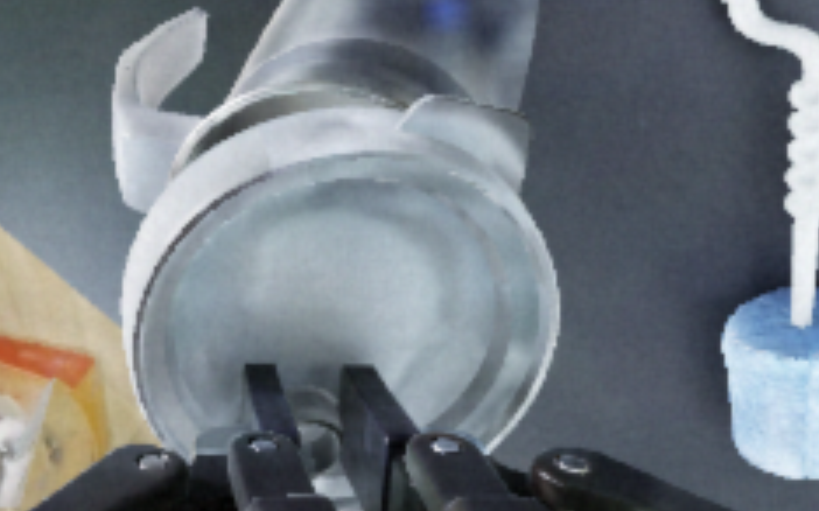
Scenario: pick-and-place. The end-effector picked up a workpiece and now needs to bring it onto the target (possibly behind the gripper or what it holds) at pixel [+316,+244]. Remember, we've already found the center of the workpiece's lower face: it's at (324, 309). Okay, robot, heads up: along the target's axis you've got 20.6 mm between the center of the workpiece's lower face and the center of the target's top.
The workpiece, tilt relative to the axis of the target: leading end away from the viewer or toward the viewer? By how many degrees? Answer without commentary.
15 deg away

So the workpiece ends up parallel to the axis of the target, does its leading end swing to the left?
no

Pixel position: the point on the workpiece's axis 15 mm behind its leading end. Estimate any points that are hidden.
(336, 342)

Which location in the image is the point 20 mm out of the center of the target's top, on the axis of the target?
(297, 289)

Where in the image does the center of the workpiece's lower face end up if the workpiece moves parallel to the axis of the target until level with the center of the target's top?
(342, 261)
